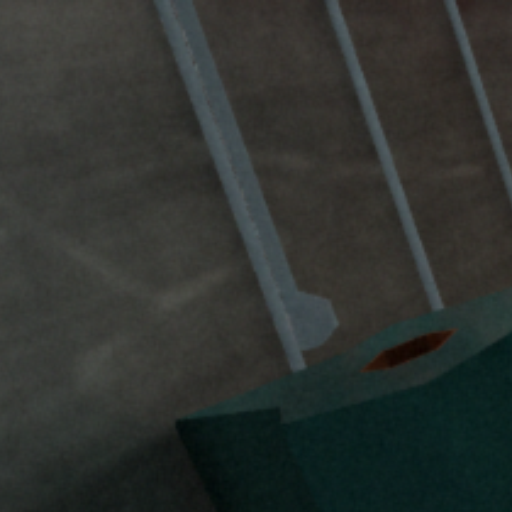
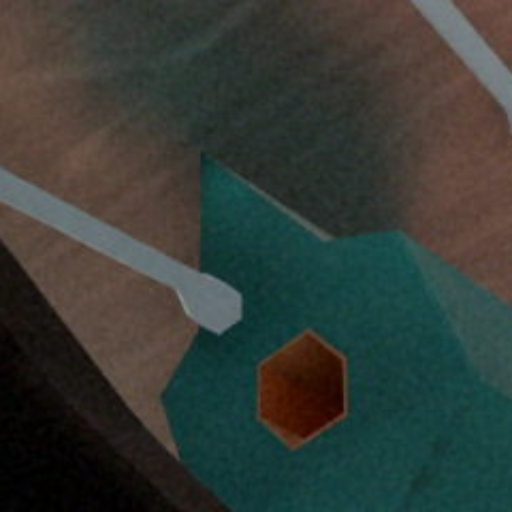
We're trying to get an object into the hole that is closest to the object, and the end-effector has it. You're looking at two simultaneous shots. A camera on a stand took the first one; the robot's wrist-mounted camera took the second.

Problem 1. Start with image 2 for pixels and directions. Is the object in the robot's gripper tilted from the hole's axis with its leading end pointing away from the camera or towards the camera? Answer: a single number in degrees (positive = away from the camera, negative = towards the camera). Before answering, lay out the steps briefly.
If it were straight, the object would be seen about 44° from end-on
It's seen about 41° from end-on
Its rear end leans 44 - 41 = 3° towards the camera, so its leading end points away from the camera
Answer: 3
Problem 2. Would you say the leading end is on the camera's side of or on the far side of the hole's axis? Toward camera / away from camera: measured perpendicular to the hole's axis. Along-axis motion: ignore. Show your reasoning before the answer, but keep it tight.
Image 2: leading end at (230, 313), hole at (300, 388)
Image 1: leading end at (320, 343), hole at (408, 350)
Let g be the gap along the axis, d the offset away from image 2's camera, and s the offset downward in image 2
s ≈ -2.8 mm
In image 2 it looks 8.1 mm out along the axis: 0.65 g + 0.76 d + 0.01 s = 8.1
In image 1 it looks 4.0 mm out along the axis: 0.98 g - 0.01 d - 0.21 s = 4.0
Solving: g = 3.6 mm, d = 7.7 mm
Answer: Far side
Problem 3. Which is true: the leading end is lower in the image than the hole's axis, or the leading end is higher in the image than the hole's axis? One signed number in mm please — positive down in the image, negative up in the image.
-2.8
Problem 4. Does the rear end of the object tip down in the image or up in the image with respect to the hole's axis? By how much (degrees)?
Down, 2 degrees
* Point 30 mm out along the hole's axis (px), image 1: (283, 53)
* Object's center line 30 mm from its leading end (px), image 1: (209, 41)
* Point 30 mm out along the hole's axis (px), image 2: (60, 255)
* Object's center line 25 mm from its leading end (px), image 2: (42, 217)
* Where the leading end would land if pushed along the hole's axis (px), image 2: (255, 327)
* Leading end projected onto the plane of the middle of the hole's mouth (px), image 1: (335, 376)
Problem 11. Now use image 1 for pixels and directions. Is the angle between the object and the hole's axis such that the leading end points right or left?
Left
